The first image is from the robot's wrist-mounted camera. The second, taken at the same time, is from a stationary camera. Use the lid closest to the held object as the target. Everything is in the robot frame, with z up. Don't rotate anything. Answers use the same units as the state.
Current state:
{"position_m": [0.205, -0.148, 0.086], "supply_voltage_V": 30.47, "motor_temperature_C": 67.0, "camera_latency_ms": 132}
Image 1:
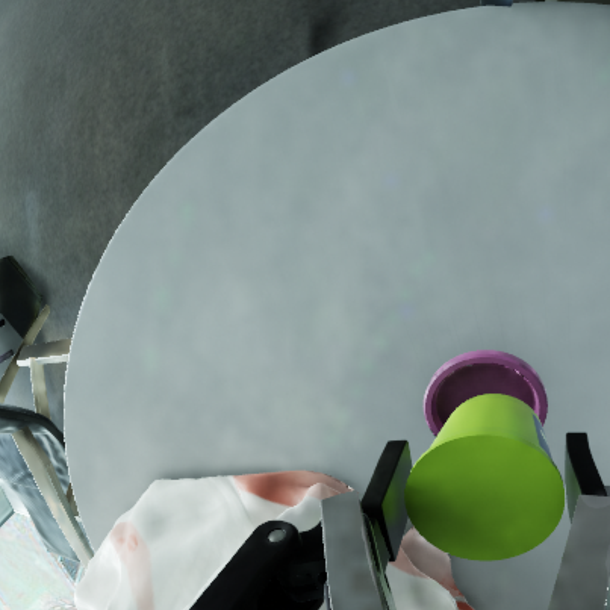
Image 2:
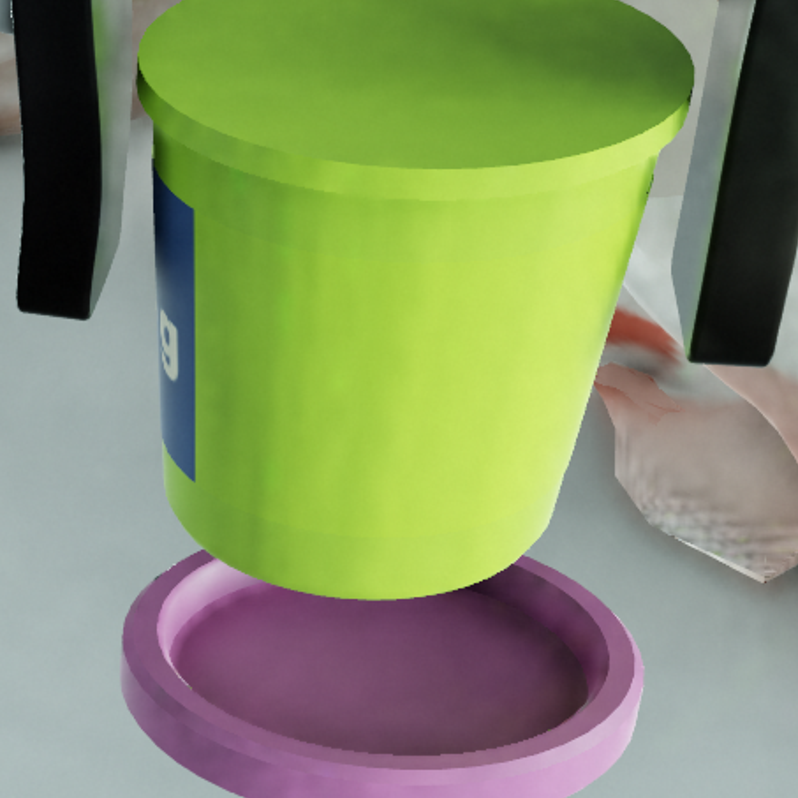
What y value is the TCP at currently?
-0.148
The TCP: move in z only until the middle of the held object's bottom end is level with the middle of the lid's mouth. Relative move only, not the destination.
[0.000, 0.000, -0.013]
